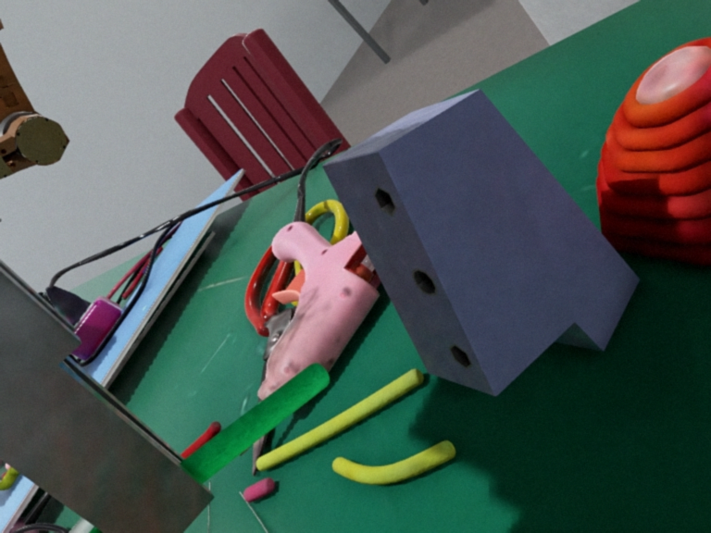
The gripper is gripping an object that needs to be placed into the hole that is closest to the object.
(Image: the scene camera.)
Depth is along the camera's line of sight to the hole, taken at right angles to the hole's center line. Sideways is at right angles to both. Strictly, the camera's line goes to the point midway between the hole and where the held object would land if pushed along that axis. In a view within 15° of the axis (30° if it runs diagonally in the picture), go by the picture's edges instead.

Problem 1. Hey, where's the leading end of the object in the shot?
[324, 370]
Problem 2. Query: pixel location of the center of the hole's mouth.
[424, 282]
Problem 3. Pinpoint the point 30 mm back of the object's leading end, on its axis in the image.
[214, 456]
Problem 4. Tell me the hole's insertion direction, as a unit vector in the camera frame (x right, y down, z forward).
[0.75, -0.53, 0.40]
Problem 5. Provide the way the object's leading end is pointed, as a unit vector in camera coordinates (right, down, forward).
[0.75, -0.53, 0.41]
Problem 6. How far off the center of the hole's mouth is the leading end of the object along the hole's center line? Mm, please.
34.5 mm
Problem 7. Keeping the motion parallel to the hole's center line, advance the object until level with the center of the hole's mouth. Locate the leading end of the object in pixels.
[428, 289]
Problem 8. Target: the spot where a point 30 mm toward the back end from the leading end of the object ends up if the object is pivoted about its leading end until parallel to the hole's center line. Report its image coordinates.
[214, 456]
